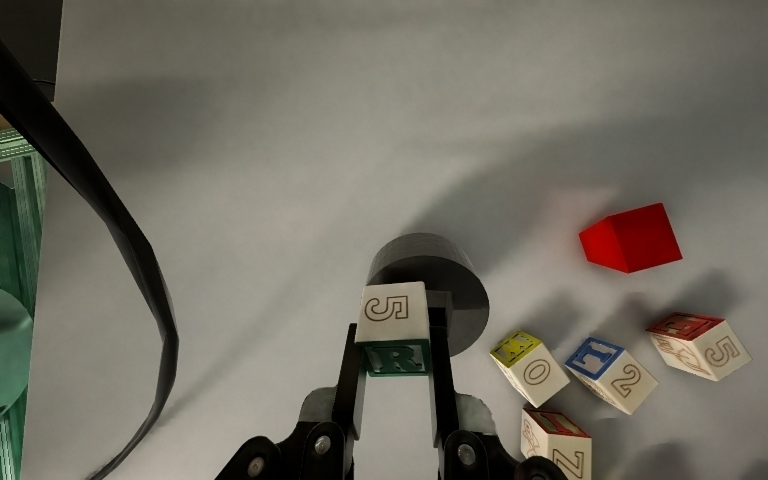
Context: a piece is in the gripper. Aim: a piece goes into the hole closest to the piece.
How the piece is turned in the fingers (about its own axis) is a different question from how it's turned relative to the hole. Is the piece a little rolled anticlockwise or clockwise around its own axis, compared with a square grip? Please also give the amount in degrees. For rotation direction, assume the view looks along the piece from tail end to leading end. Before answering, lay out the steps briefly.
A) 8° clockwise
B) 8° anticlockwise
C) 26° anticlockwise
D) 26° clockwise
Across its leading end, its midline runs from (369, 304) to (426, 300)
Square in the fingers, that would run from (368, 302) to (426, 303)
So it's rolled about 8° anticlockwise
Answer: B
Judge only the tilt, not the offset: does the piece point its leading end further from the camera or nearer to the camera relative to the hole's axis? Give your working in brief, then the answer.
If it were straight, the piece would be seen about 35° from end-on
It's seen about 51° from end-on
Its tail end leans 51 - 35 = 16° further from the camera, so its leading end points nearer to the camera
Answer: nearer
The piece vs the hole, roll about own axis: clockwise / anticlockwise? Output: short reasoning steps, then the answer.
Across its leading end, its midline runs from (369, 304) to (426, 300)
Matched to the hole, that would run from (368, 301) to (426, 304)
So it's rolled about 11° anticlockwise
Answer: anticlockwise
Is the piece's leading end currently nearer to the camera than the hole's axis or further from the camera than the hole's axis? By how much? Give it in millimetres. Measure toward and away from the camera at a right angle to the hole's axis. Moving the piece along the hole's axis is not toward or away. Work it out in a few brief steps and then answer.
Leading end at (397, 302), hole at (423, 314)
Gap along the axis ≈ 6.9 mm
Pushed straight in, it lands at (397, 295)
Its miss has a component of 19.0 px nearer to the camera
Scale that way ≈ 1.52 px/mm
Offset = 19.0 / 1.52 = 12.5 mm
Answer: 12.5 mm nearer
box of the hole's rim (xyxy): [393, 288, 456, 338]
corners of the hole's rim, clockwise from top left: (395, 288), (456, 291), (449, 338), (393, 334)
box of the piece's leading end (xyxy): [362, 280, 429, 322]
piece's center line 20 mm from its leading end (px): (396, 337)
